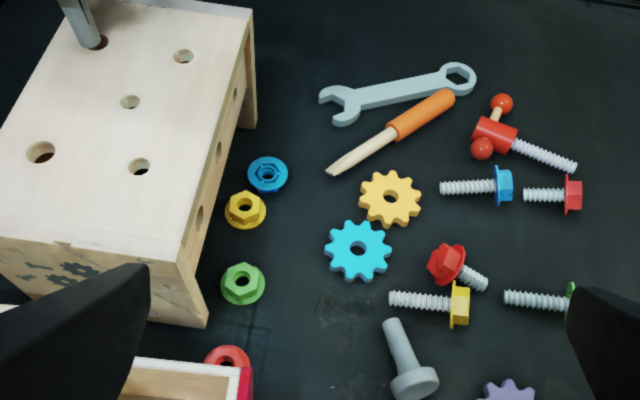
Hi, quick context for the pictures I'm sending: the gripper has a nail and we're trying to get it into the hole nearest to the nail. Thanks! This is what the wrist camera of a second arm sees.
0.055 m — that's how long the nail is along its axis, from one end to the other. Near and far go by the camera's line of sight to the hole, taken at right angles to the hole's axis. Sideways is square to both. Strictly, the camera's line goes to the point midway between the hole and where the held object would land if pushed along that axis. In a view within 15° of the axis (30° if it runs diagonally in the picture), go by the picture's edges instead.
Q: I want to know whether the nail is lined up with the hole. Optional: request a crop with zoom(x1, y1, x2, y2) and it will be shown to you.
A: zoom(40, 0, 140, 100)
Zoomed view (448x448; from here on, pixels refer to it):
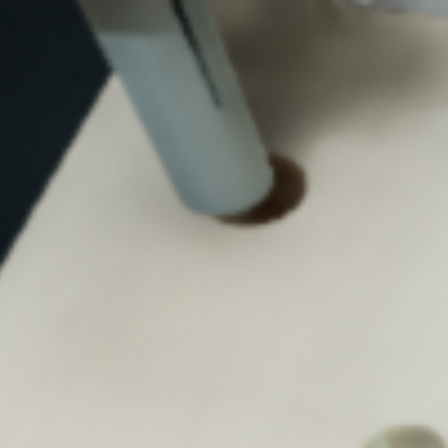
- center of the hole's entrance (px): (253, 189)
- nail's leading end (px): (226, 186)
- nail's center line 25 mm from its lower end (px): (163, 46)
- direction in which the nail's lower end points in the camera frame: [0.00, 0.55, 0.83]
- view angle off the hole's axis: 50°
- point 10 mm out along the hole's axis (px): (233, 137)
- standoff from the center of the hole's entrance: 2.4 mm
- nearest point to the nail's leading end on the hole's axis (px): (248, 177)
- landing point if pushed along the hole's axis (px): (231, 198)

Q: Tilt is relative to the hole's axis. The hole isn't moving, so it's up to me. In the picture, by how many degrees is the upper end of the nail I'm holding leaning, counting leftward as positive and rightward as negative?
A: 2°

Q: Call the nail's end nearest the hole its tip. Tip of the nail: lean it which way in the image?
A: Left

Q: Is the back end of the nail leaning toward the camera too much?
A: No

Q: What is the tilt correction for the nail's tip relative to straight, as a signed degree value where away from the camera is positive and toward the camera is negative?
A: +4°
